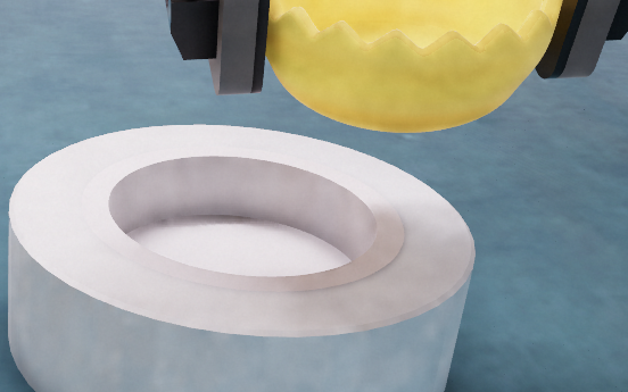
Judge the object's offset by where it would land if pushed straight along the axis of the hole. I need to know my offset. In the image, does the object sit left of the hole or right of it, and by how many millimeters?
Right of it, 22 mm
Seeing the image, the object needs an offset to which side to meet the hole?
The left
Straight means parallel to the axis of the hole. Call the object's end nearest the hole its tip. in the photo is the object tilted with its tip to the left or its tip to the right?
right
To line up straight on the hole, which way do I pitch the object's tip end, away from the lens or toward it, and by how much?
Toward the lens, 7°
